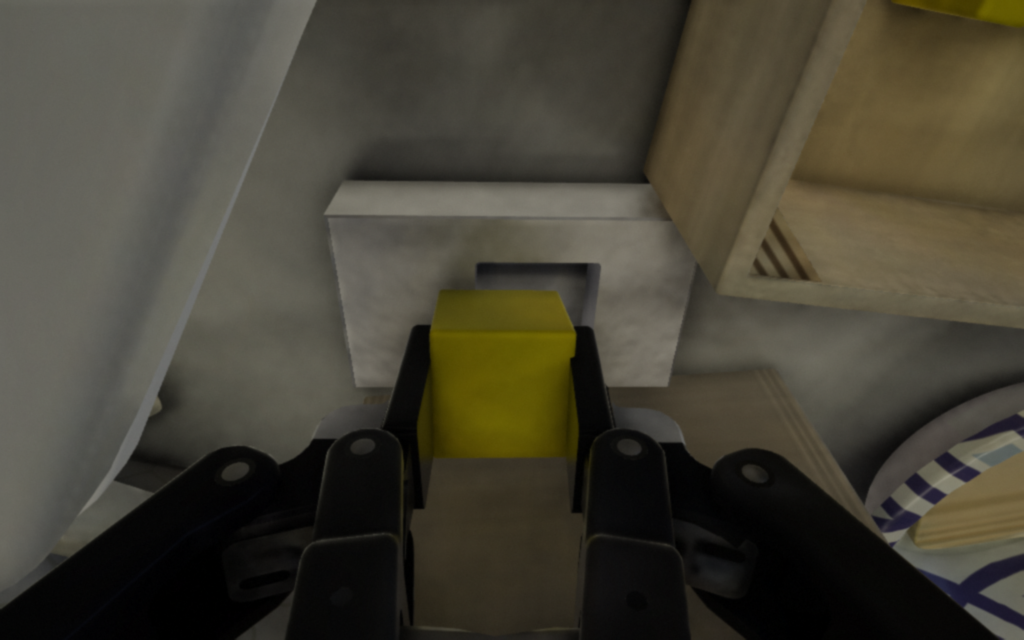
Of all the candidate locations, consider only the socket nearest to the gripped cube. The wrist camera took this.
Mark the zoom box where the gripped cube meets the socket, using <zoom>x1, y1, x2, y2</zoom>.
<zoom>320, 180, 690, 550</zoom>
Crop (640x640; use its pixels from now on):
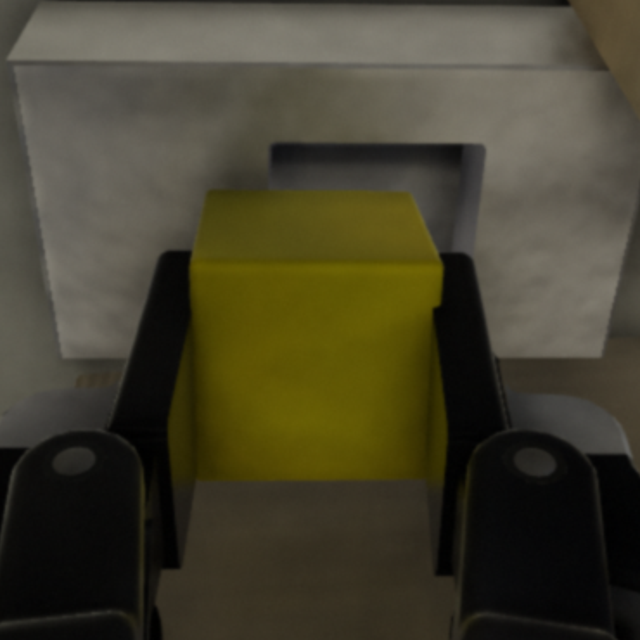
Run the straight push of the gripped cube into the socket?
Not yet. Tilt the gripped cube's rear end 2.4° to the left and 14.3° further from the camera, pivoting on its leading end. Shift the gripped cube 10 mm to the right and 4 mm nearer to the camera. Then guide it straight in.
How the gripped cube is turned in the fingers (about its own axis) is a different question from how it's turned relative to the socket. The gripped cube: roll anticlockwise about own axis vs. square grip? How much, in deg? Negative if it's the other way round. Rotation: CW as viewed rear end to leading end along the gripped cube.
-0.5
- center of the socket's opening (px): (372, 234)
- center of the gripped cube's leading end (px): (307, 284)
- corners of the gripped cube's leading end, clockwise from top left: (205, 187), (412, 189), (401, 374), (207, 374)
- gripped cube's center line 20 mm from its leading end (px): (312, 341)
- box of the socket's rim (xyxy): [267, 142, 487, 316]
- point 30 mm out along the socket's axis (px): (387, 364)
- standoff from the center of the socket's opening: 6 mm
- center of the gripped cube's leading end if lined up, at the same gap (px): (375, 257)
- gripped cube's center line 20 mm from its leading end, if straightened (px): (308, 373)
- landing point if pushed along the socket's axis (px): (307, 261)
